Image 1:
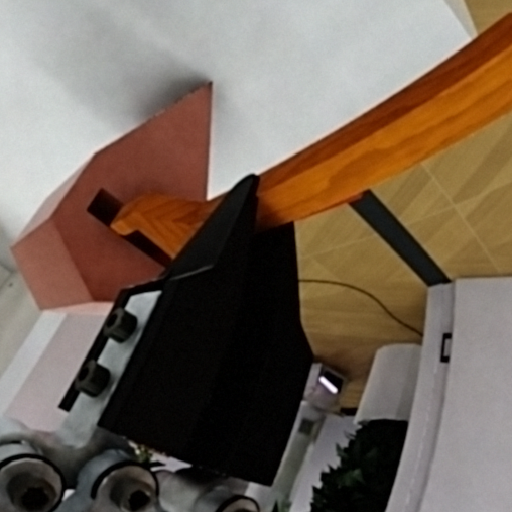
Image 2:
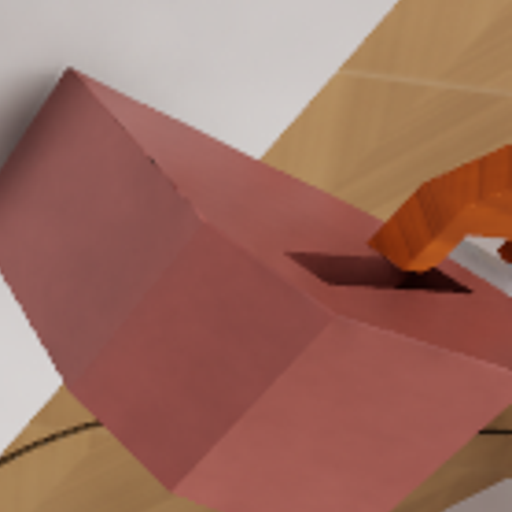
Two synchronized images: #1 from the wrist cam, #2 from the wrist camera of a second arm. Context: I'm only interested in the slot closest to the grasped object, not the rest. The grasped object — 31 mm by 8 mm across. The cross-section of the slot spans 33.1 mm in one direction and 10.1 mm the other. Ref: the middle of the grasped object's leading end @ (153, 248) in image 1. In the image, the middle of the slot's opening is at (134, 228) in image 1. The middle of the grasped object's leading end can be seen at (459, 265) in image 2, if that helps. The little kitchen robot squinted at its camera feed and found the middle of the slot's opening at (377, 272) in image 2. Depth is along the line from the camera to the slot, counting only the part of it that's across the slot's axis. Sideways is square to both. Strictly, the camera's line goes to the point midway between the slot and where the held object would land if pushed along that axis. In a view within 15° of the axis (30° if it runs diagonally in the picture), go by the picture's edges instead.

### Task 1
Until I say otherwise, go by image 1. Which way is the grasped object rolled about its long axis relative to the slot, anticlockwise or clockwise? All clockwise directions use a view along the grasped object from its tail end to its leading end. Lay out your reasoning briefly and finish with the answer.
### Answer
Across its leading end, its midline runs from (115, 216) to (190, 276)
Matched to the slot, that would run from (113, 219) to (191, 274)
So it's rolled about 4° clockwise
Final answer: Clockwise
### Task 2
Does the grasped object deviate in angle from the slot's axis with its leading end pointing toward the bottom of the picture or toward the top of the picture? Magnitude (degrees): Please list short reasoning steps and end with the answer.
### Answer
Leading end at (153, 248)
50 mm back along its center line: (268, 200)
If it were straight, that would be at (269, 197)
The difference has a component of 1.6 px toward the bottom of the picture
At about 4.51 px/mm, that's 1.6 / 4.51 = 0.4 mm
Its tail end leans asin(0.4 / 50) = 0° that way
Final answer: 0 degrees
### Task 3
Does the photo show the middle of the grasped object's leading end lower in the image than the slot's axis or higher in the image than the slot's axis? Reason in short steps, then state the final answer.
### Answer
Leading end at (153, 248), slot at (134, 228)
Gap along the axis ≈ 7.5 mm
Pushed straight in, it lands at (141, 252)
Its miss has a component of 24.9 px toward the bottom of the picture
Scale that way ≈ 3.08 px/mm
Offset = 24.9 / 3.08 = 8.1 mm
Final answer: Lower
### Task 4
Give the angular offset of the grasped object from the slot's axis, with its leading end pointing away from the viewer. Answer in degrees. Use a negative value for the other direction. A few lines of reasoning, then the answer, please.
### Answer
If it were straight, the grasped object would be seen about 33° from end-on
It's seen about 32° from end-on
Its tail end leans 33 - 32 = 1° toward the viewer, so its leading end points away from the viewer
Final answer: +1
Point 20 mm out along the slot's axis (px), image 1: (167, 212)
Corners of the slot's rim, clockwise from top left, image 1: (101, 186), (179, 244), (167, 269), (85, 210)
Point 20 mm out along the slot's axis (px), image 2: (447, 197)
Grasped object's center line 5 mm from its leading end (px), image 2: (479, 246)
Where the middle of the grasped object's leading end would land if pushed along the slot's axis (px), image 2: (432, 292)
